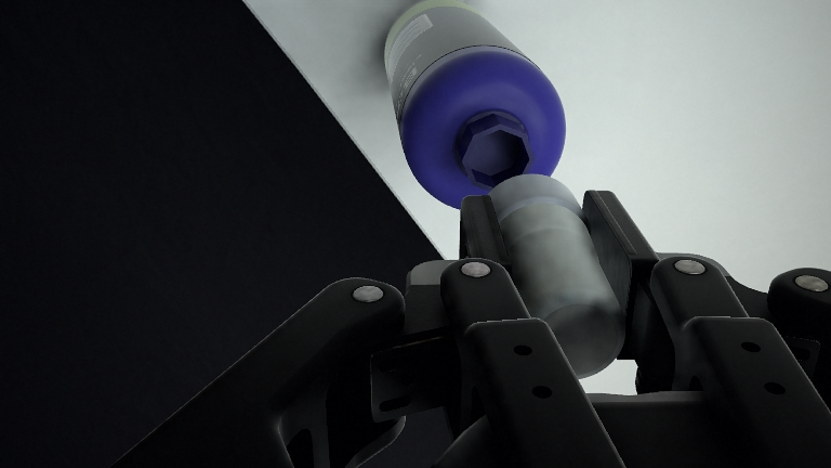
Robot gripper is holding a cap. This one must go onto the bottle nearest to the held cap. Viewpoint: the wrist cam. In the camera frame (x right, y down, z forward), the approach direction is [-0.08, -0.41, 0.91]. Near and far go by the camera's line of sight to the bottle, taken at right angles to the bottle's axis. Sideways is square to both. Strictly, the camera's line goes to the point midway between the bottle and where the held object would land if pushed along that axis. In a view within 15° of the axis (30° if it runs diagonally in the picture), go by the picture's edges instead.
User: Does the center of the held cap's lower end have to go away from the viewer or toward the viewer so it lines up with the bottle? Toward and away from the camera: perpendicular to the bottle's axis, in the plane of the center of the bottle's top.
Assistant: Toward

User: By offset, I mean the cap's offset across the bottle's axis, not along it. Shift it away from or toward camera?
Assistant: Toward

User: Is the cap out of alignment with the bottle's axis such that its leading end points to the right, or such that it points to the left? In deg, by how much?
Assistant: 3° right

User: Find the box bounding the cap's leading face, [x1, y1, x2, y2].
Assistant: [475, 173, 579, 268]

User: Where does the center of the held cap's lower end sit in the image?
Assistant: (527, 222)

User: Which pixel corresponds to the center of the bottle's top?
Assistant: (498, 159)

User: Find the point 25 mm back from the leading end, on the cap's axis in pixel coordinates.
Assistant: (547, 271)

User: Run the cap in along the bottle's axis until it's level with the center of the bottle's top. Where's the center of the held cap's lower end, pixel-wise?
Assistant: (504, 179)

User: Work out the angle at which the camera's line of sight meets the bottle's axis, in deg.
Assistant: 21
